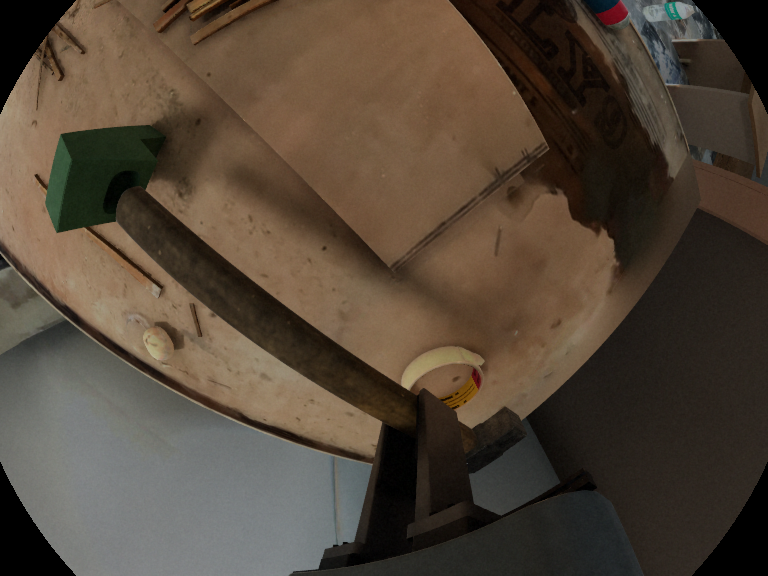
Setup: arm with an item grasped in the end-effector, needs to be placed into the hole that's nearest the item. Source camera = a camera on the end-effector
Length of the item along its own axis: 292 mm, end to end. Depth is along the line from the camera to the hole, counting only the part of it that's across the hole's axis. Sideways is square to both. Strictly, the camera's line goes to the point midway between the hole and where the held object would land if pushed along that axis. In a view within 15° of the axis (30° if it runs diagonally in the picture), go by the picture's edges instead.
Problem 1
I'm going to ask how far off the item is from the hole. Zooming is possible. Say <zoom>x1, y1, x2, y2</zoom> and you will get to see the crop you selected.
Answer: <zoom>40, 100, 270, 330</zoom>
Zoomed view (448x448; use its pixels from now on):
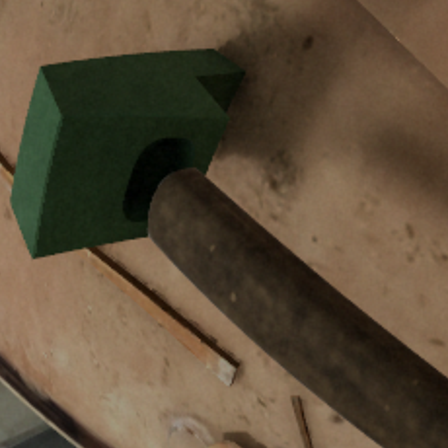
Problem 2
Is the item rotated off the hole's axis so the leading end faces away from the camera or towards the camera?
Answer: towards
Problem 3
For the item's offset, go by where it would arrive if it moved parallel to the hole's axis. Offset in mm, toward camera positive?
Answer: 3.6 mm
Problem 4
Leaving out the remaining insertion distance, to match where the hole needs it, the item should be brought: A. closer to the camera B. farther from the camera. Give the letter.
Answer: B
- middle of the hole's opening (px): (158,180)
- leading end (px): (167,198)
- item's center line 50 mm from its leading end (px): (272,297)
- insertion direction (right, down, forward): [-0.74, -0.66, -0.09]
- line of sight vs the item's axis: 54°
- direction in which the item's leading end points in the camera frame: [-0.76, -0.60, -0.26]
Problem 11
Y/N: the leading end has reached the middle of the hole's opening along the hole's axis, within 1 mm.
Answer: no
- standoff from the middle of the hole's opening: 12.2 mm
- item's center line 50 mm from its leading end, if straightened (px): (250,307)
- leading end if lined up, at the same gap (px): (173,202)
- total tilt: 11°
